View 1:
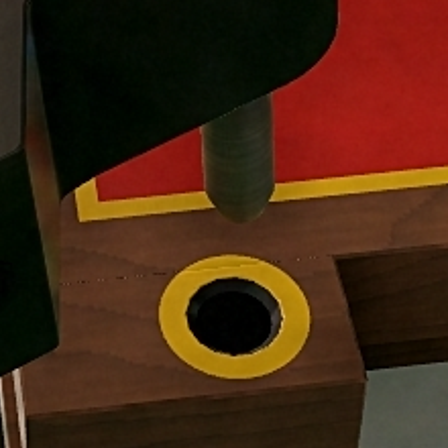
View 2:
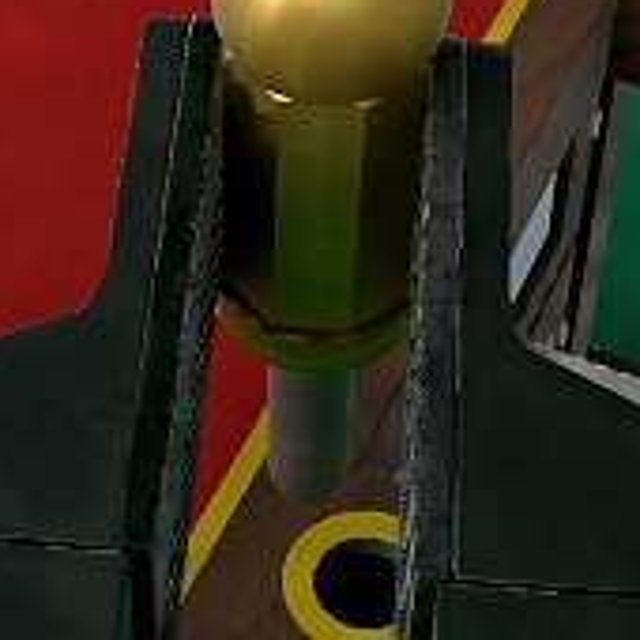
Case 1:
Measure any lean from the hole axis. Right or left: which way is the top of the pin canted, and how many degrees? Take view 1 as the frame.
Left, 3.9 degrees
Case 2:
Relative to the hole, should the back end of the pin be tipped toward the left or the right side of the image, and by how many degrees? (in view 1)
Toward the right side, 3.9 degrees
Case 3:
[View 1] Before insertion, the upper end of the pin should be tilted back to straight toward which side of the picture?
Right
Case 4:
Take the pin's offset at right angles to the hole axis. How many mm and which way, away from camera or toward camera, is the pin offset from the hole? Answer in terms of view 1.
6.0 mm away from the camera.
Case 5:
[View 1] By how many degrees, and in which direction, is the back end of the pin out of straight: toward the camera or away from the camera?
3.0°, toward the camera
